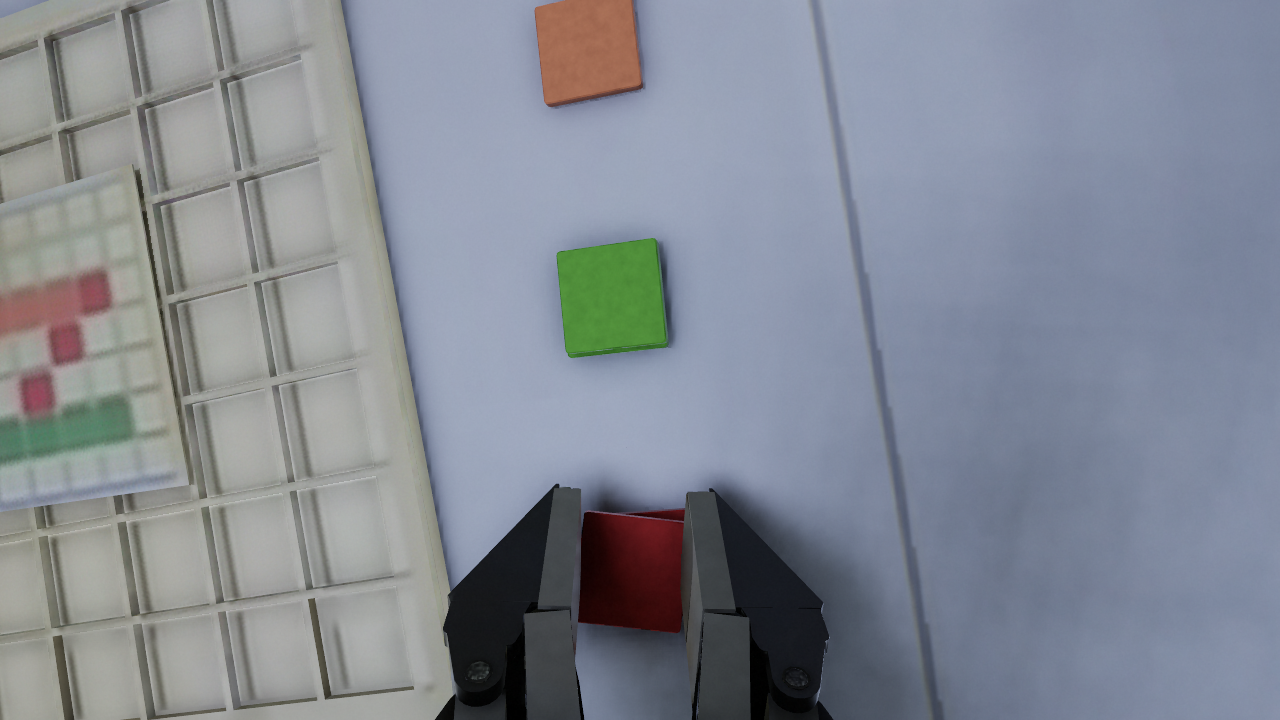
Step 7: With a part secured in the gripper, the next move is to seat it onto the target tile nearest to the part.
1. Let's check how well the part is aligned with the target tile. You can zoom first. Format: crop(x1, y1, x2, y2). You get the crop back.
crop(570, 420, 780, 630)
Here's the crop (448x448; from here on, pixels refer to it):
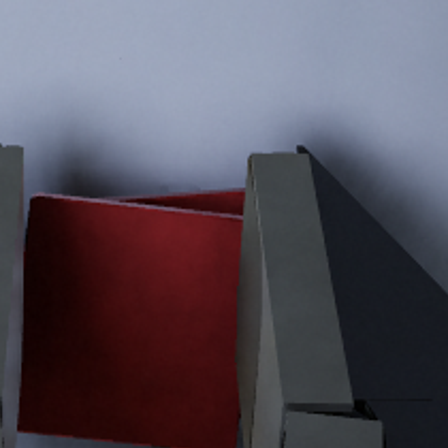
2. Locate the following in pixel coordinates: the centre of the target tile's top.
(150, 310)
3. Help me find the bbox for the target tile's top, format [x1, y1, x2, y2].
[31, 190, 273, 428]
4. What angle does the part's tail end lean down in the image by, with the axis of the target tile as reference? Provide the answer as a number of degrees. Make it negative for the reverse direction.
-1.6
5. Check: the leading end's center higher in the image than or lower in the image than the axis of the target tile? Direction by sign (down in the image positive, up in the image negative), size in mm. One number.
-0.5
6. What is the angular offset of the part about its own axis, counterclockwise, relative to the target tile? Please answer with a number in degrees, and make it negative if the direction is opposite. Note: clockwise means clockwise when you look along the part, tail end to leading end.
-12.9
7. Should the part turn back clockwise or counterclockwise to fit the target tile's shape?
counterclockwise
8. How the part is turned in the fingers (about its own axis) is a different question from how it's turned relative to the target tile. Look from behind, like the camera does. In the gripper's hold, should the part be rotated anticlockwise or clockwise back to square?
It should be rotated anticlockwise by 5.4 degrees.
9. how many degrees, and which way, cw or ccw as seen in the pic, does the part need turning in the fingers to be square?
5.4° ccw
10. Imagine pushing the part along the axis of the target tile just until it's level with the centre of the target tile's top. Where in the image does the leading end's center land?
(144, 306)
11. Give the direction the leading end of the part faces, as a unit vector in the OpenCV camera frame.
[-0.04, 0.05, 1.00]
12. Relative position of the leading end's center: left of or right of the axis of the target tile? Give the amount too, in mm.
0.7 mm left
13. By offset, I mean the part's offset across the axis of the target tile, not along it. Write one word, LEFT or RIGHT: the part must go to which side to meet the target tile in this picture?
RIGHT
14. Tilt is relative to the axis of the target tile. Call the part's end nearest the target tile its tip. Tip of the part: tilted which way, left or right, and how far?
14.9° to the left
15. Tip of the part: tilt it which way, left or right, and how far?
14.9° to the right
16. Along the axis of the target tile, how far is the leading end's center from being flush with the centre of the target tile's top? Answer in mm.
6.3 mm
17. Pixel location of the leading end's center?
(132, 319)
